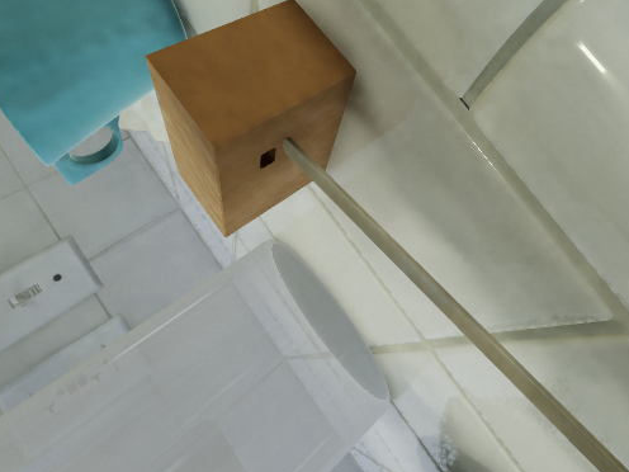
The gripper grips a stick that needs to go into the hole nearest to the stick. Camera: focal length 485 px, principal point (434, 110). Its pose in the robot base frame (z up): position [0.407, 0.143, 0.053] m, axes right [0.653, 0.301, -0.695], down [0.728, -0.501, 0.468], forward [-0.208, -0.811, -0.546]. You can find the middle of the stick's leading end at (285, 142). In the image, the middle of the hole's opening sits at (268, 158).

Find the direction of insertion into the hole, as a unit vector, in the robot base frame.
[-1.00, 0.00, 0.00]
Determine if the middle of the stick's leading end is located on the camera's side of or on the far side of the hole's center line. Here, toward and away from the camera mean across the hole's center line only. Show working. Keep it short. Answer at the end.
Leading end at (285, 142), hole at (268, 158)
Gap along the axis ≈ 0.8 mm
Pushed straight in, it lands at (283, 140)
Its miss has a component of 5.9 px towards the camera
Scale that way ≈ 1.48 px/mm
Offset = 5.9 / 1.48 = 4.0 mm
Answer: Camera's side
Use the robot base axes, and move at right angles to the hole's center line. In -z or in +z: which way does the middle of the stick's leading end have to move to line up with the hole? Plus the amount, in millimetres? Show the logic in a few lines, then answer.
Move right ≈ -5.2 mm, along [0.00, 0.28, -0.96]
Move away from the camera ≈ 4.0 mm, along [0.00, -0.96, -0.28]
z: -5.2 × -0.96 + 4.0 × -0.28 = 3.9 mm
Answer: +z, 3.9 mm
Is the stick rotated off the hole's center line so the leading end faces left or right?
Left
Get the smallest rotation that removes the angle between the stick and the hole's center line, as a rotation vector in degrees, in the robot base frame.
[0, -2, -13]
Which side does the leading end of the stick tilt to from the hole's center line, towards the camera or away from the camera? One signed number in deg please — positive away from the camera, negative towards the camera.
12
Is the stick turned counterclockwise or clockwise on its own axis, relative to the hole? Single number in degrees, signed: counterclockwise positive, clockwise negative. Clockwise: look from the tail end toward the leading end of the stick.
-7
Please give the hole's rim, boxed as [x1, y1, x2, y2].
[260, 148, 276, 168]
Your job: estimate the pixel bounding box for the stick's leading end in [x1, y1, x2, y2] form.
[282, 133, 287, 151]
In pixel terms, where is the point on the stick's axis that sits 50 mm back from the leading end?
(442, 298)
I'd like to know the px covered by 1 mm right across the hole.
4.5
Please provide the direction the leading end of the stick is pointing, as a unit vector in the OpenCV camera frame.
[-0.72, -0.58, 0.38]
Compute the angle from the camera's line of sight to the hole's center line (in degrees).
70°
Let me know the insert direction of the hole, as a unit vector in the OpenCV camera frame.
[-0.65, -0.73, 0.21]
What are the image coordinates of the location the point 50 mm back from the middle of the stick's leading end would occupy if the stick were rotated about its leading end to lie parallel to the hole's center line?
(425, 318)
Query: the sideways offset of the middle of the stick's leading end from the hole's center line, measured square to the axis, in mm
6.6 mm
